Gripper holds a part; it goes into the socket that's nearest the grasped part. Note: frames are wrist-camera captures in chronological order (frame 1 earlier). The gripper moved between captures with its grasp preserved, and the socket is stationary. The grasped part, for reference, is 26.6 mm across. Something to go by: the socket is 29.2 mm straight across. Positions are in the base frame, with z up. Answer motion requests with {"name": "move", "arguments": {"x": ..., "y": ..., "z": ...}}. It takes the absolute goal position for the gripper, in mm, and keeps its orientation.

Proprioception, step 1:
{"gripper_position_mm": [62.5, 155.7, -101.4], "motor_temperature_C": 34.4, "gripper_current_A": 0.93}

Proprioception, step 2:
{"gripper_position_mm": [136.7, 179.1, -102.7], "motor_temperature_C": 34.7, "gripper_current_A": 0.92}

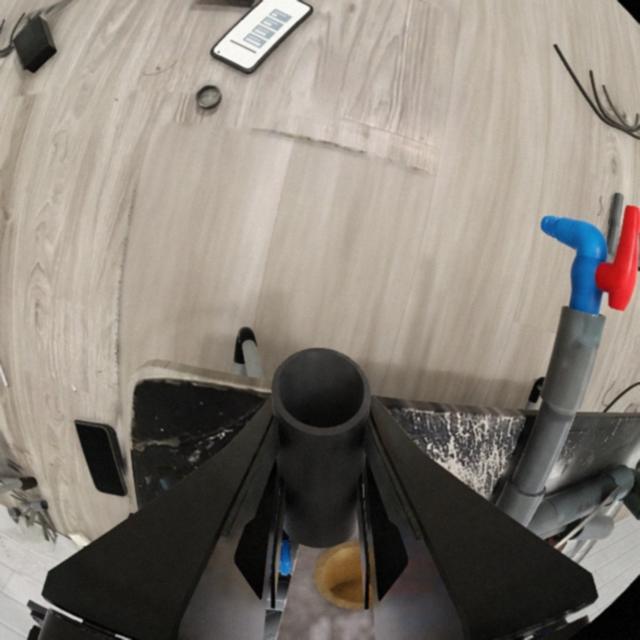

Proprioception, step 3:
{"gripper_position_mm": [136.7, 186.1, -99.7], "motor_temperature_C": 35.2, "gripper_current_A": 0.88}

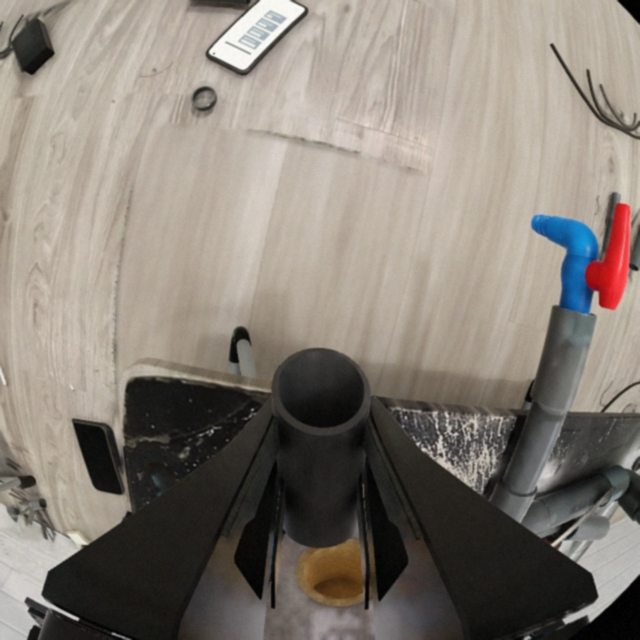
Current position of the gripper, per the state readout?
[136.7, 186.1, -99.7]
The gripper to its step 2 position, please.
{"name": "move", "arguments": {"x": 136.7, "y": 179.1, "z": -102.7}}
